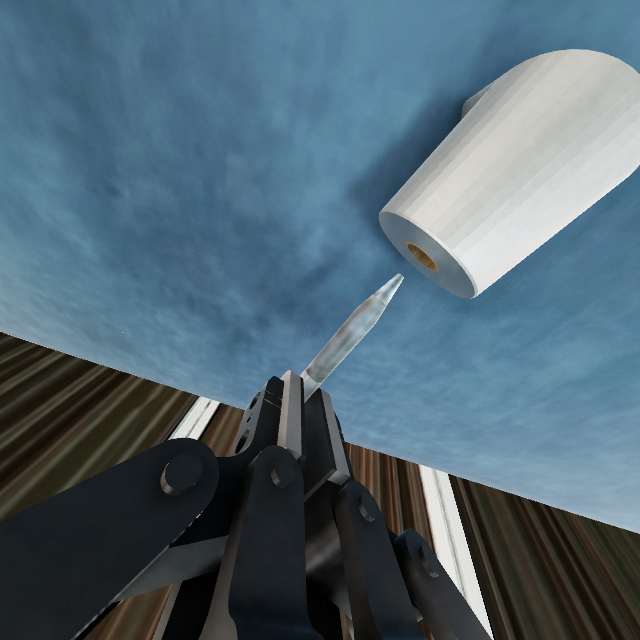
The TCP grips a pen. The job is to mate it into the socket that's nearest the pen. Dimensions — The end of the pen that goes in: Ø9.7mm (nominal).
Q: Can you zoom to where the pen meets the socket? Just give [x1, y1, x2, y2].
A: [340, 240, 460, 360]
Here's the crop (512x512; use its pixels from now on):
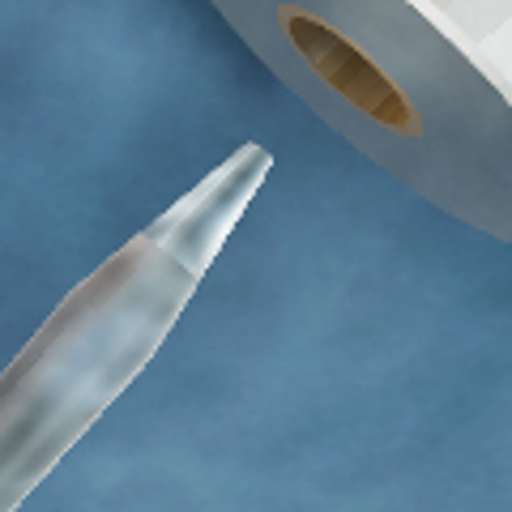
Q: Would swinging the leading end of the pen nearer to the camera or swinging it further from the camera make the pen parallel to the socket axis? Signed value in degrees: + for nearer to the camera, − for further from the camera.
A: 7
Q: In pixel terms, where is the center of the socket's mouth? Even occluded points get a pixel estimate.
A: [347, 72]
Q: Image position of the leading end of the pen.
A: [260, 152]
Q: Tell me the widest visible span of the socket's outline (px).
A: 158 px
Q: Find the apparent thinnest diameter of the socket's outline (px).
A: 42 px
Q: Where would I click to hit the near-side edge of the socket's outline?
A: [363, 56]
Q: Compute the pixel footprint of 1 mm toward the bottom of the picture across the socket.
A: 11.3
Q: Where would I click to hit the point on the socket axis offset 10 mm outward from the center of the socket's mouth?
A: [258, 155]
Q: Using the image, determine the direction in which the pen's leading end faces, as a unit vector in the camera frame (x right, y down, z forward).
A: [0.63, -0.76, -0.17]
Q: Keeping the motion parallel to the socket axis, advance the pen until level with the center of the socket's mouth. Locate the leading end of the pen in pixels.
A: [350, 66]
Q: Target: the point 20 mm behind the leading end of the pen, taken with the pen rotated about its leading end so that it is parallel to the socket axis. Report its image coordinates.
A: [99, 304]
